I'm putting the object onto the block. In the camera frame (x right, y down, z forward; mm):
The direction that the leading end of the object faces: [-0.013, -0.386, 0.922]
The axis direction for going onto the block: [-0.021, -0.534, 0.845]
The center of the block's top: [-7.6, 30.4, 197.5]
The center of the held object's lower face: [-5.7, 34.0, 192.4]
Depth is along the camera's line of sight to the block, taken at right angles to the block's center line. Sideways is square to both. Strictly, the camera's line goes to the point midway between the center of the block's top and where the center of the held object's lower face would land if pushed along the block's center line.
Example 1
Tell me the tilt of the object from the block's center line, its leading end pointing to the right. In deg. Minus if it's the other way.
1
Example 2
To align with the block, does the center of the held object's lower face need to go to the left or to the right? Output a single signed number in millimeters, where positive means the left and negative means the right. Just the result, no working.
2
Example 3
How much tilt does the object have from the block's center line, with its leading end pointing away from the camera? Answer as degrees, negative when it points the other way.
10
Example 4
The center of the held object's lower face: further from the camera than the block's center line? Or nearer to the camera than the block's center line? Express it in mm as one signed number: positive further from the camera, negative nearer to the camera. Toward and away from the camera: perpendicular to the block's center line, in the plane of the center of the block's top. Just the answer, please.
0
